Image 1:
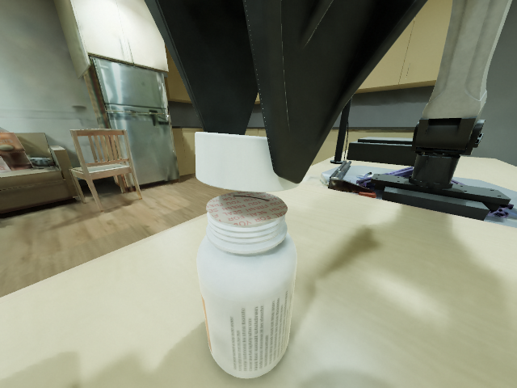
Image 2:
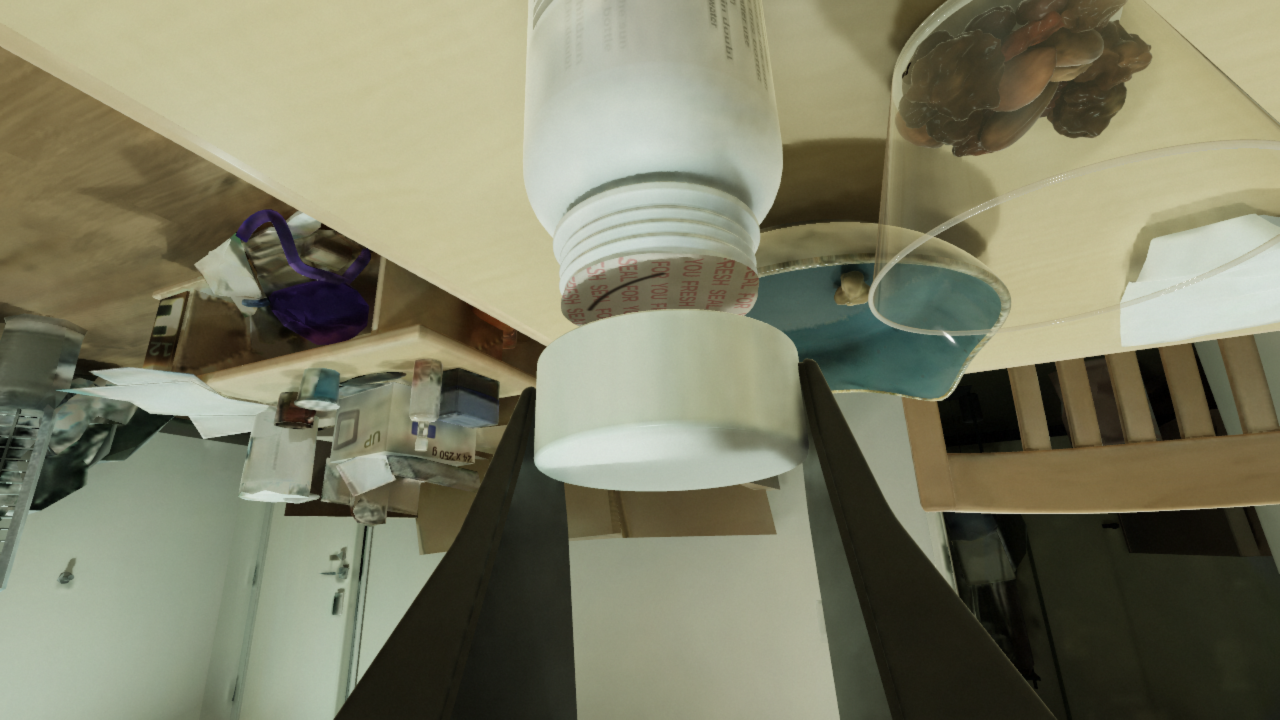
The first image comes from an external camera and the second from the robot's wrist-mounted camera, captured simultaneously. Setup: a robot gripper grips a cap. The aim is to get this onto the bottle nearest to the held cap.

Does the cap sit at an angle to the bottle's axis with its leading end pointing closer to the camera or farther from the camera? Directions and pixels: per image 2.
Farther
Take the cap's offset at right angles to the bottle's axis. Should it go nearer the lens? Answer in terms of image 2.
No
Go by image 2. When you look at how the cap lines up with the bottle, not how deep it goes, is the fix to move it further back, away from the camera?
Yes
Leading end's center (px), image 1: (249, 176)
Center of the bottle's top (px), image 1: (246, 204)
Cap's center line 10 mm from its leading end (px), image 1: (250, 153)
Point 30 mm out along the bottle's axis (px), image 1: (244, 135)
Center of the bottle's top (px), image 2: (661, 305)
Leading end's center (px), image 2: (666, 369)
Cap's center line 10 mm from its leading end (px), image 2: (669, 424)
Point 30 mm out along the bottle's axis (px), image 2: (669, 469)
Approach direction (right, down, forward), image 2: [-0.04, -0.95, 0.32]
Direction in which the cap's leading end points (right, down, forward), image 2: [-0.03, -0.92, 0.40]
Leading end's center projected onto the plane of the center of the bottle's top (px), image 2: (662, 301)
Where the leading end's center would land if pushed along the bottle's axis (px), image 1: (249, 203)
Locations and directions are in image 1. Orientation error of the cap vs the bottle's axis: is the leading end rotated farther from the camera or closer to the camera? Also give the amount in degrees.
2° closer
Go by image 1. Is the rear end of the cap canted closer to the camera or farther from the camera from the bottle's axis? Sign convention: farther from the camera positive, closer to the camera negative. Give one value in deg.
2
